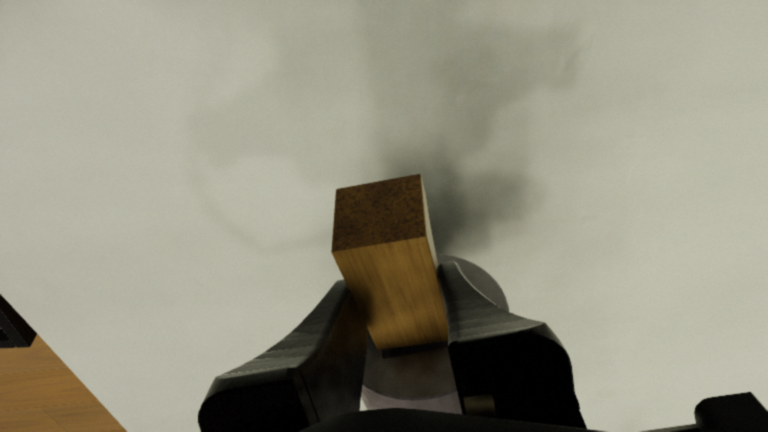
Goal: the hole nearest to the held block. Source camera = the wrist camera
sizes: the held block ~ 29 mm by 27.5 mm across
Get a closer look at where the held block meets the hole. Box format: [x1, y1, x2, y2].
[280, 150, 560, 430]
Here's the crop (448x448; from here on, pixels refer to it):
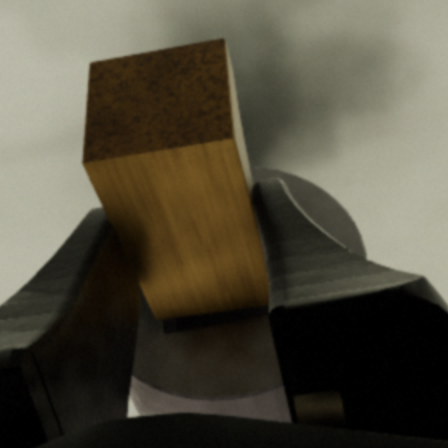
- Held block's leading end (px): (212, 261)
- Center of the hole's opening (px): (224, 268)
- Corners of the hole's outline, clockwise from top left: (157, 232), (279, 208), (300, 309), (163, 334)
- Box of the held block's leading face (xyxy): [154, 207, 278, 320]
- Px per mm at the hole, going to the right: 4.1
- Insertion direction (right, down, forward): [0.23, 0.72, 0.65]
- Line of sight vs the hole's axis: 38°
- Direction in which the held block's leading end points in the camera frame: [0.23, 0.68, 0.70]
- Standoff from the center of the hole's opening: 1 mm
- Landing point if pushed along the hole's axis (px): (213, 265)

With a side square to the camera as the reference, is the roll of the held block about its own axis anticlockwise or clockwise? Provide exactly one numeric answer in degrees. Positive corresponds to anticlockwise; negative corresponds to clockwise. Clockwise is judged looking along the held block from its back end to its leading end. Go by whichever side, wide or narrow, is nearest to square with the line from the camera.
-13

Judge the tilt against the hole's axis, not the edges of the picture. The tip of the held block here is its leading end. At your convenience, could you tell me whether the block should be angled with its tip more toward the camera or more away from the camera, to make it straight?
Toward

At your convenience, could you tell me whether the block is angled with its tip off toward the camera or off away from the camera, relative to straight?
Away

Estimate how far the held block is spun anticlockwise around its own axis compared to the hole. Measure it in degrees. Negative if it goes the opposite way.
-4

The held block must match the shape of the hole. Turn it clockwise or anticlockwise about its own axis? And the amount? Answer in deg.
4° anticlockwise

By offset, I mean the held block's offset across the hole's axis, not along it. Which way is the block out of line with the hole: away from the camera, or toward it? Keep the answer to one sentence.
It is out of line away from the camera.

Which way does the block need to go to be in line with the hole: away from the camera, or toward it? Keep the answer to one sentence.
It needs to go toward the camera.
